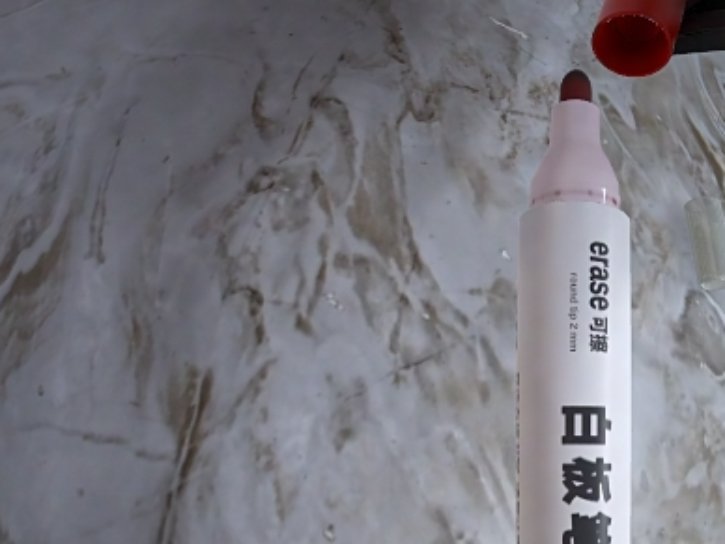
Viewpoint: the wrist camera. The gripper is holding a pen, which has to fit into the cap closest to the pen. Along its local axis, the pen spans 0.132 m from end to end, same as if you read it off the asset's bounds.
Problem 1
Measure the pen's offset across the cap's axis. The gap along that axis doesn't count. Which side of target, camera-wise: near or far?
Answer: Near.
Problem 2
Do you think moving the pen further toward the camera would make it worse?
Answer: Yes
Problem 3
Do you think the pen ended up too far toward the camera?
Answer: Yes
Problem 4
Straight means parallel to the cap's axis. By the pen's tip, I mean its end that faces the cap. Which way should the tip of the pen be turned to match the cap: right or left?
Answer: Right
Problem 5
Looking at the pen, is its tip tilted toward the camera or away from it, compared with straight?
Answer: toward
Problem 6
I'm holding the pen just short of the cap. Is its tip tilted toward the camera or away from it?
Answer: Toward the camera.
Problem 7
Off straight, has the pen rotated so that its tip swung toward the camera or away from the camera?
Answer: Toward the camera
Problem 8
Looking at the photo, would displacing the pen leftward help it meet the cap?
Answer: No
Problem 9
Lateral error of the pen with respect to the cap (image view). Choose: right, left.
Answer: Left
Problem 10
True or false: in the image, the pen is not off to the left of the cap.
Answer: False
